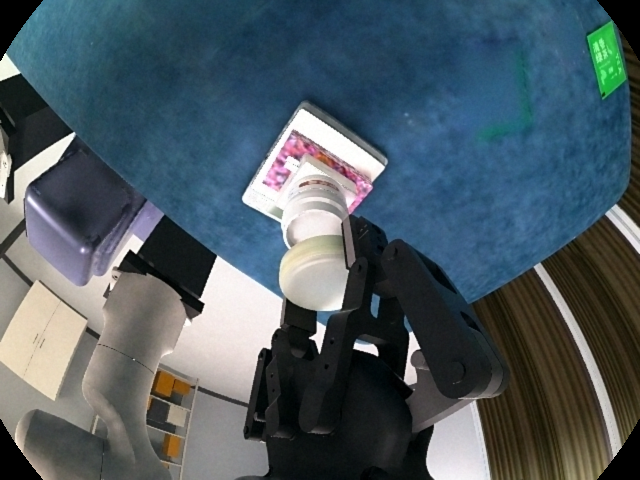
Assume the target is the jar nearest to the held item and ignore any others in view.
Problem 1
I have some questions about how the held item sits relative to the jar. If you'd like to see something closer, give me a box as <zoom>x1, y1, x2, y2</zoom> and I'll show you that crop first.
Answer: <zoom>270, 210, 410, 350</zoom>
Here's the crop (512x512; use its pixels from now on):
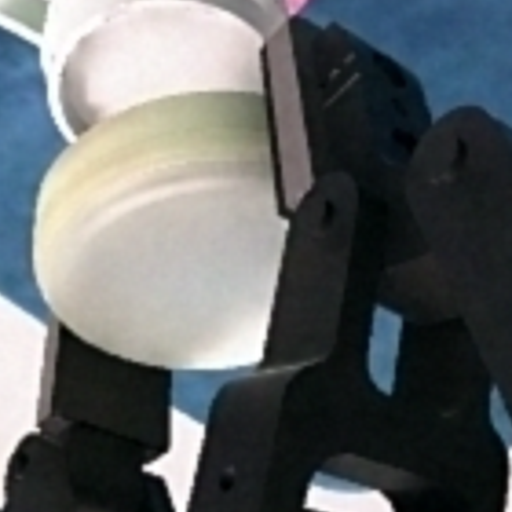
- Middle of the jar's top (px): (166, 98)
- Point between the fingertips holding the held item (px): (210, 187)
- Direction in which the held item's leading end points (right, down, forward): [-0.06, -0.68, 0.74]
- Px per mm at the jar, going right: 5.4
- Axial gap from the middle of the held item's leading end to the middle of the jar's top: 29.6 mm
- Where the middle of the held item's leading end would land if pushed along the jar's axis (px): (205, 100)
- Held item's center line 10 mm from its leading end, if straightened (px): (209, 264)
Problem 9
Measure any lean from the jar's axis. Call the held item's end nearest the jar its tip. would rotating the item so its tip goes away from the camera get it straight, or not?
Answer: yes
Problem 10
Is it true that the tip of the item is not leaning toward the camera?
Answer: No
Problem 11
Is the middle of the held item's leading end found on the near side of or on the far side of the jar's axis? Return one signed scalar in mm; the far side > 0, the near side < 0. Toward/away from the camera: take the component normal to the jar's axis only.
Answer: 0.5
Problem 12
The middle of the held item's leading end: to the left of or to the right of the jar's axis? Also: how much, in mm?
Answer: 7.1 mm right
